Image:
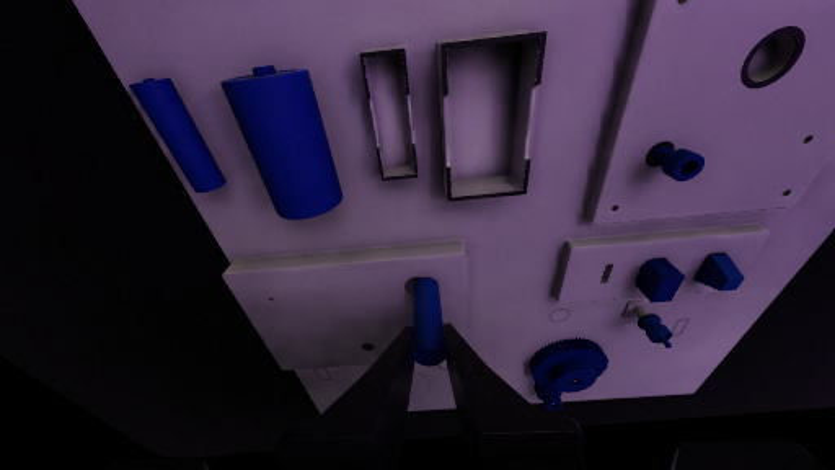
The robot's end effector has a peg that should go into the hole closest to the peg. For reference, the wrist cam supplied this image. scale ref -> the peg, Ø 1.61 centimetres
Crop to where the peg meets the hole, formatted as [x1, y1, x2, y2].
[350, 230, 520, 400]
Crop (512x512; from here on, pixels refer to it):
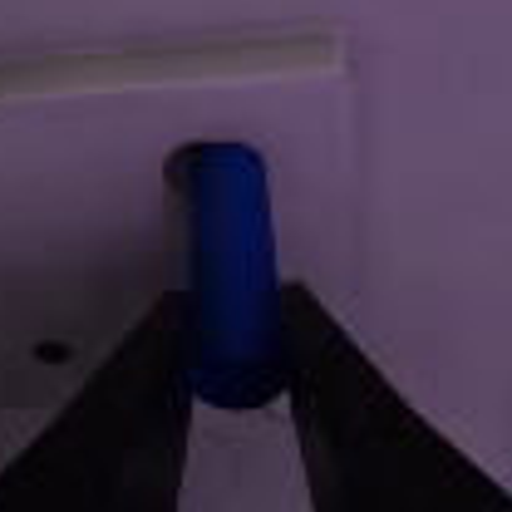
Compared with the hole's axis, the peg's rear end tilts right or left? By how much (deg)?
0 degrees
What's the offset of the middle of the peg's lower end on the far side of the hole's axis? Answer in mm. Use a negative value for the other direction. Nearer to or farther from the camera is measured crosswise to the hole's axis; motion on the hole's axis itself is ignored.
-2.2
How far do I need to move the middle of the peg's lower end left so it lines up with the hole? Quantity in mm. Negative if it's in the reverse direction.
5.3
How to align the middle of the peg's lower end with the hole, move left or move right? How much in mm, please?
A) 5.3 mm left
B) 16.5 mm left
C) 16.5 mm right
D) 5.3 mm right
A
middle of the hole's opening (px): x=202, y=171
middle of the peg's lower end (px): x=227, y=168
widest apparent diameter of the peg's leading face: 78 px
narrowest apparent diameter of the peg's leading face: 56 px
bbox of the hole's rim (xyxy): [163, 141, 241, 199]
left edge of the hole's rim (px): x=162, y=173
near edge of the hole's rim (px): x=200, y=141
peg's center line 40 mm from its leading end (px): x=236, y=335
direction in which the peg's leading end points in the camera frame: [-0.02, -0.57, 0.82]
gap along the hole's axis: 1.7 mm
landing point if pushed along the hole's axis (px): x=227, y=163
